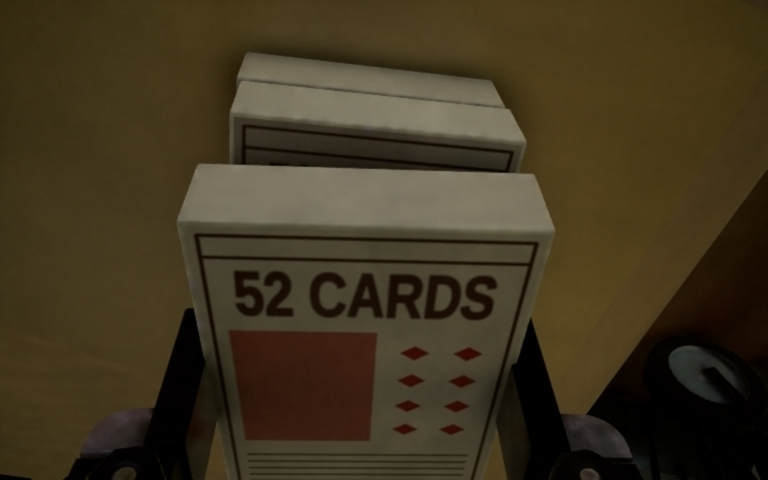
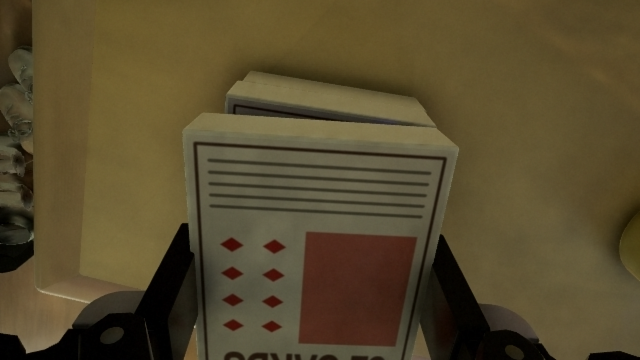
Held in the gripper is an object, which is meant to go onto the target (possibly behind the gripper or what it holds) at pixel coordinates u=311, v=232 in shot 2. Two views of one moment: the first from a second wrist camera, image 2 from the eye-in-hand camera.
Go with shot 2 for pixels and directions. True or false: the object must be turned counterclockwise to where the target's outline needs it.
False
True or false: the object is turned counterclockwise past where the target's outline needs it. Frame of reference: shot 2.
True
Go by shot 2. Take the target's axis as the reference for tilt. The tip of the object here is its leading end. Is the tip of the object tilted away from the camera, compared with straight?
Yes
